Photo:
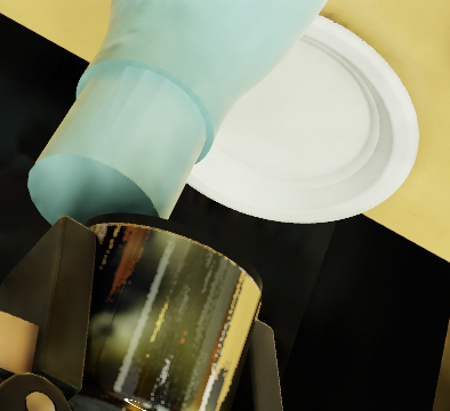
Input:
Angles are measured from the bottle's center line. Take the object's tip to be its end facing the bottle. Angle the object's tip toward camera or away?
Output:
away

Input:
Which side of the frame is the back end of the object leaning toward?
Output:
Right

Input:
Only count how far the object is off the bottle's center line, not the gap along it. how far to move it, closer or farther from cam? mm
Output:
farther, 21.4 mm

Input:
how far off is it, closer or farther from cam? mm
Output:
closer, 21.4 mm

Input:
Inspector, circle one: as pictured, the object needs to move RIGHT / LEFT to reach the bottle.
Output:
Left

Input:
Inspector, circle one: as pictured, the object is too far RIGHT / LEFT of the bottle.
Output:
Right
